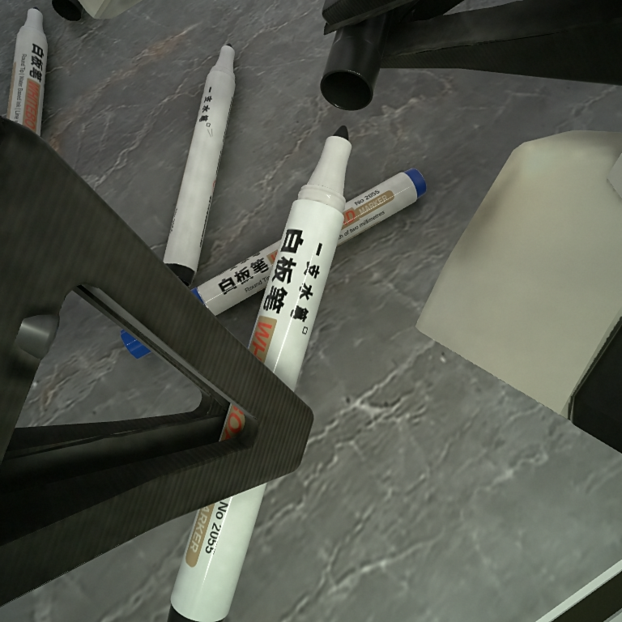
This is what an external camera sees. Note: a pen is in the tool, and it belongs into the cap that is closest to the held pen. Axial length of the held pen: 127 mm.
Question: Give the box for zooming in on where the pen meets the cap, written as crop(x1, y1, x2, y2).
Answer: crop(250, 20, 430, 200)
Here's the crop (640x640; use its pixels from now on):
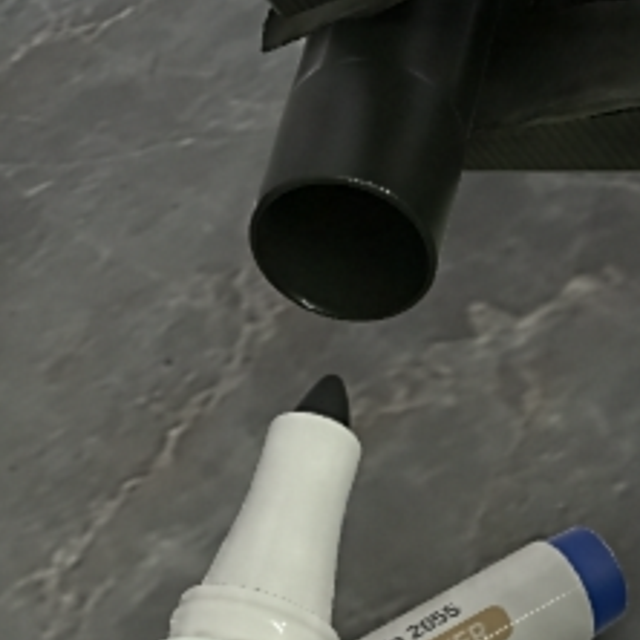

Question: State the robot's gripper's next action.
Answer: Tilt the pen's tail end 9° towards the camera, pivoting on its leading end. Shift the pen 2 mm left and 2 mm towards the camera. Then push it straight in.
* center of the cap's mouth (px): (341, 254)
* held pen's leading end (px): (335, 375)
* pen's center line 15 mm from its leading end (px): (277, 565)
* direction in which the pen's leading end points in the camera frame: [0.28, -0.95, 0.10]
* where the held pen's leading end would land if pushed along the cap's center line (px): (360, 283)
